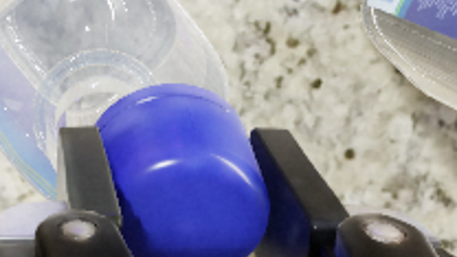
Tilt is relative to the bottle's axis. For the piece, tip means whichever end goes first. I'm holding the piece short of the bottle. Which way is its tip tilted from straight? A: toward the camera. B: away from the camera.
A
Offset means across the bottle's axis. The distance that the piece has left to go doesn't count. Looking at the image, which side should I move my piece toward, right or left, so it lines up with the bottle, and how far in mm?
Left, 11.7 mm
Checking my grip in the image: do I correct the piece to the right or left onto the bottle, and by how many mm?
Left, 11.7 mm
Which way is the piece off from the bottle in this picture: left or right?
right
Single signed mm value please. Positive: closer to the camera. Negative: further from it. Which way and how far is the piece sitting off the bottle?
1.8
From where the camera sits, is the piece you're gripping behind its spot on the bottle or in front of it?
In front
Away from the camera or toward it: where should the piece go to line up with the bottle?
Away from it
